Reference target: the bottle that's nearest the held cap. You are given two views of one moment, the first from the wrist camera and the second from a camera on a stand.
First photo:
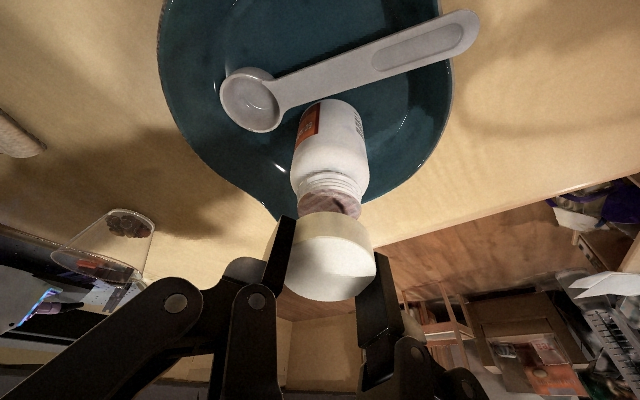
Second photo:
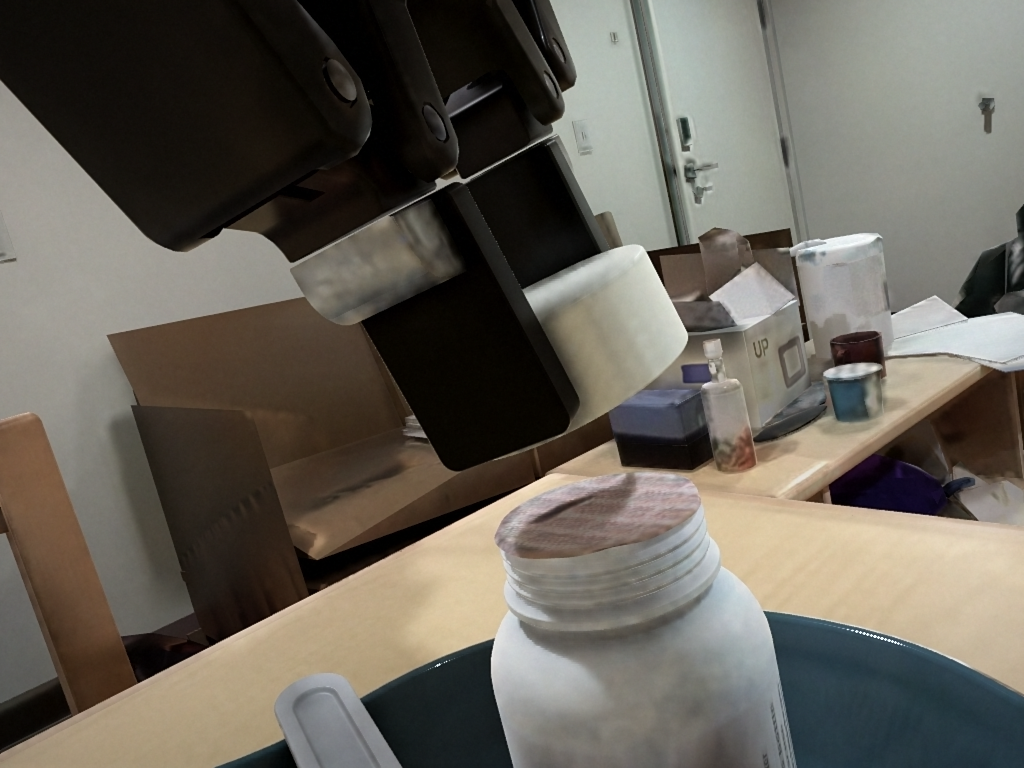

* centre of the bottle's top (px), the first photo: (328, 212)
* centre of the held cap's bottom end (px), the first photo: (327, 246)
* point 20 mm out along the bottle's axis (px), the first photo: (327, 243)
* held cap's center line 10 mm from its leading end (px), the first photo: (326, 261)
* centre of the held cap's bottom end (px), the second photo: (569, 392)
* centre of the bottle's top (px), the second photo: (597, 509)
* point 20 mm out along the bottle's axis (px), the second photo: (573, 400)
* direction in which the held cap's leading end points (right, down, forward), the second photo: [0.47, 0.86, 0.20]
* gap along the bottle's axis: 21.6 mm
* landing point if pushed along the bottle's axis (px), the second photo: (595, 510)
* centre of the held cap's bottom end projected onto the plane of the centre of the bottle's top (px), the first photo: (327, 212)

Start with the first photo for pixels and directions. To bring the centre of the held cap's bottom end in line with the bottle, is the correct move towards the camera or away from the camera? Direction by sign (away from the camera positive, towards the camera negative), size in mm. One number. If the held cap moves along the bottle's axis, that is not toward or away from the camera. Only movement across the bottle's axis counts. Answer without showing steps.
0.4

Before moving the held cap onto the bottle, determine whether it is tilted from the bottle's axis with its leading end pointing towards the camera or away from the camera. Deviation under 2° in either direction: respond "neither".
away

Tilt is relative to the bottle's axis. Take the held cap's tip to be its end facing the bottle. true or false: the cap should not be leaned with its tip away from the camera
true

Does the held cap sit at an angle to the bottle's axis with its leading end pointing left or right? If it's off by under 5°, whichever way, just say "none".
none
